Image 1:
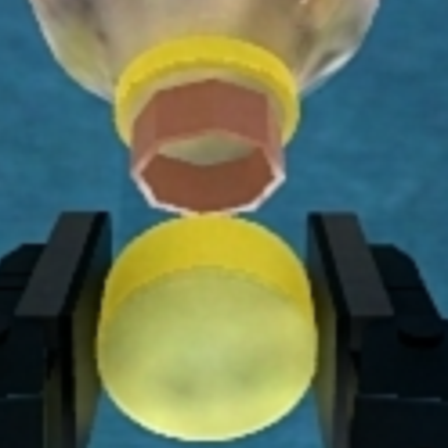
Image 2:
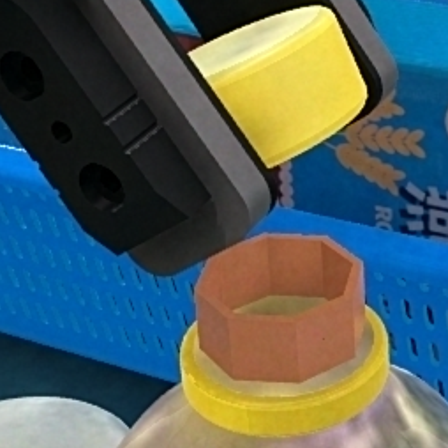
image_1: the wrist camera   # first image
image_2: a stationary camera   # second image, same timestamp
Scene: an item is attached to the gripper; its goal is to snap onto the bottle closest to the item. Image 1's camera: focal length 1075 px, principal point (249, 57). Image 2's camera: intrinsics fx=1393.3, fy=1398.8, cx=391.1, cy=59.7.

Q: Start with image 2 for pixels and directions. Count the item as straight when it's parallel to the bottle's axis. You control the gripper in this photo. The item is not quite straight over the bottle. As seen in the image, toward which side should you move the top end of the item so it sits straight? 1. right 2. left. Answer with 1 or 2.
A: 1
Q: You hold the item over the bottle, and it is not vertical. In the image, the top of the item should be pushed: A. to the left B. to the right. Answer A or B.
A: B
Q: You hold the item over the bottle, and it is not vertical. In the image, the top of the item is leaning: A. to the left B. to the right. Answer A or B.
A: A
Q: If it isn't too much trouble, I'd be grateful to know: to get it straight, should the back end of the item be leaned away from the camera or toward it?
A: Toward
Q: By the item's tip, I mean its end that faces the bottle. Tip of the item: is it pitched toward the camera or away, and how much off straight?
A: Toward, 13°
